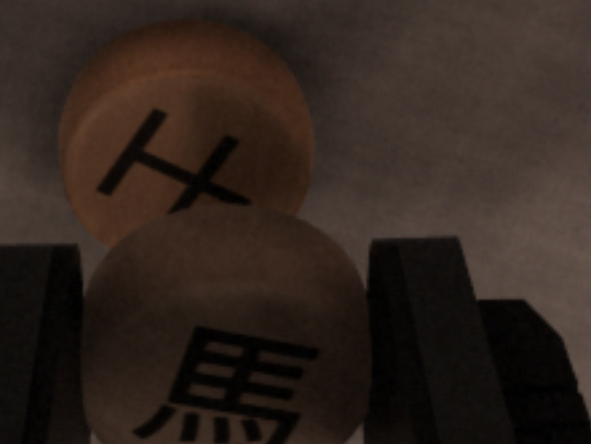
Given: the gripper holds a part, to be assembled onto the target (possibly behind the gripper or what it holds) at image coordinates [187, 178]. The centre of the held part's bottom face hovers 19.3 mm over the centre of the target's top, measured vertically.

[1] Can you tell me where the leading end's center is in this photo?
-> [226, 306]
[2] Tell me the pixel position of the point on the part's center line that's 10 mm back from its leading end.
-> [227, 391]
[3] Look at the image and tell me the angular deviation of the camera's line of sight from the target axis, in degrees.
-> 37
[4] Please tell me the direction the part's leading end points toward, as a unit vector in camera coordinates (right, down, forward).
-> [-0.09, -0.61, 0.79]
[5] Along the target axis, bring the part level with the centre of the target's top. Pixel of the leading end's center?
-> [219, 173]
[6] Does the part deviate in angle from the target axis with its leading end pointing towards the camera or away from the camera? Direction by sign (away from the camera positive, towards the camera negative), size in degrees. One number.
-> -1
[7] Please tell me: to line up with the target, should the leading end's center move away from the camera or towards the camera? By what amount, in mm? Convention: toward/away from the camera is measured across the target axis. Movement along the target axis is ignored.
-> 1 mm away
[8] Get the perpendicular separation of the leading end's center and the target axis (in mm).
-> 3
